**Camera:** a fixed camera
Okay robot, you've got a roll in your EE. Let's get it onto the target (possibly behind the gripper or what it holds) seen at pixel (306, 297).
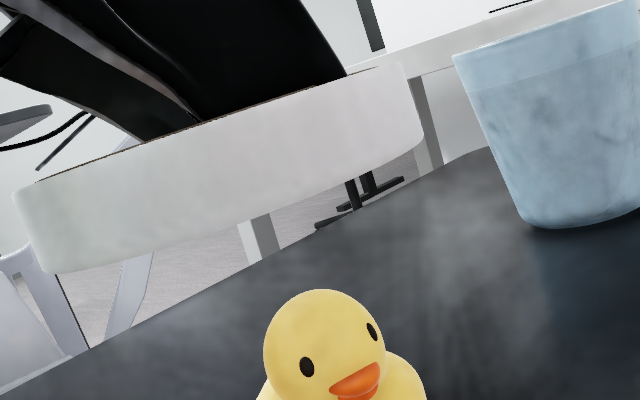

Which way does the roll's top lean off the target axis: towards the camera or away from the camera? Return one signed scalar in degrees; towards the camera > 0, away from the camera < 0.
0

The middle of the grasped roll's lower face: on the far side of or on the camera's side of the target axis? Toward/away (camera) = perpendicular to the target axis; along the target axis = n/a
far side

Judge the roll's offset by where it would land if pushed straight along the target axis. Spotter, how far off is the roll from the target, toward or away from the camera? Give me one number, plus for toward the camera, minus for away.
-8.0 mm

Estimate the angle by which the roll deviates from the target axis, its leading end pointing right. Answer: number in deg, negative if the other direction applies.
1

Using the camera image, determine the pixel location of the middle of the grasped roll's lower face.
x=239, y=198

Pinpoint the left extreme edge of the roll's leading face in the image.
x=51, y=266

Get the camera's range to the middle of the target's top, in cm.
15.0 cm

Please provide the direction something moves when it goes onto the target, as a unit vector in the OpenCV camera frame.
[0.31, 0.94, 0.15]

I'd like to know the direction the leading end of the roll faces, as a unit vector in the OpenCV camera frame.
[0.32, 0.93, 0.15]

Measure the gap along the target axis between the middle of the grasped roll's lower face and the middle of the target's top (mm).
25.3 mm

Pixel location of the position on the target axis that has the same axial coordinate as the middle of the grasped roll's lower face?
x=270, y=192

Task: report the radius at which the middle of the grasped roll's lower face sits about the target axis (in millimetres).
10.6 mm
